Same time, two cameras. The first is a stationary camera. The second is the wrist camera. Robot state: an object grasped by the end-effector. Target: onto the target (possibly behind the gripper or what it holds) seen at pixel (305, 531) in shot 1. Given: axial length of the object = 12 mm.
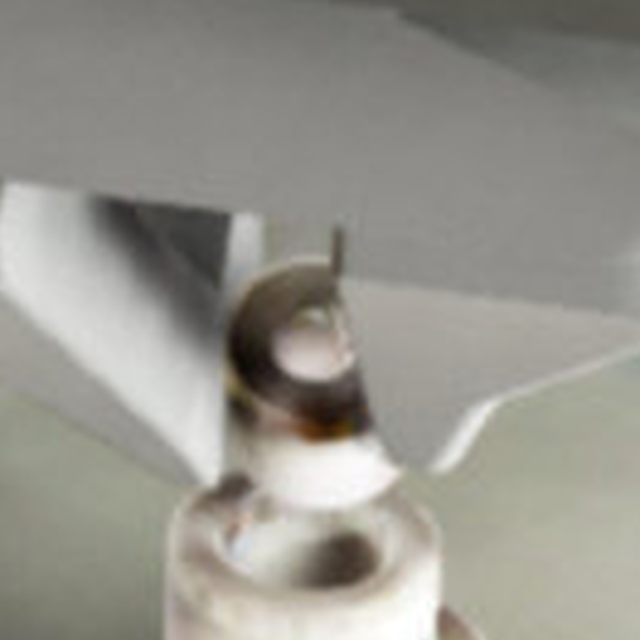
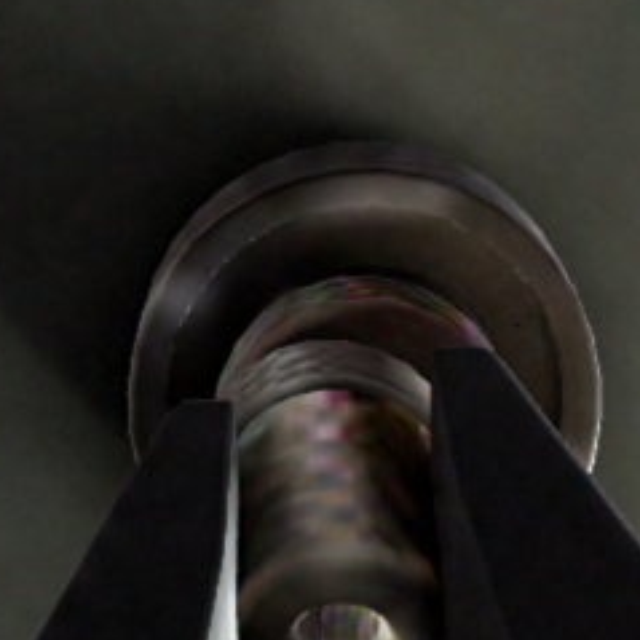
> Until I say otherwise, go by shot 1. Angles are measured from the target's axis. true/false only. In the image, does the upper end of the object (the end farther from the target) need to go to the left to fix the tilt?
false
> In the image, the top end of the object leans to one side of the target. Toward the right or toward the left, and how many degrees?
Toward the left, 3°
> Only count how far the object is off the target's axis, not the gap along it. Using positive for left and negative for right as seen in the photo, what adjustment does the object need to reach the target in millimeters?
+0.8 mm
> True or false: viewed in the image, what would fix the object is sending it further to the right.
False
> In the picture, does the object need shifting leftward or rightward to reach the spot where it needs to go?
It needs shifting leftward.
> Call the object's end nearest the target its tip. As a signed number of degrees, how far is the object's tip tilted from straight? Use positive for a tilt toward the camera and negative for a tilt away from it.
-26°
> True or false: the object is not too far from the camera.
False
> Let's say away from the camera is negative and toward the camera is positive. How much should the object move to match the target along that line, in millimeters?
+4.7 mm
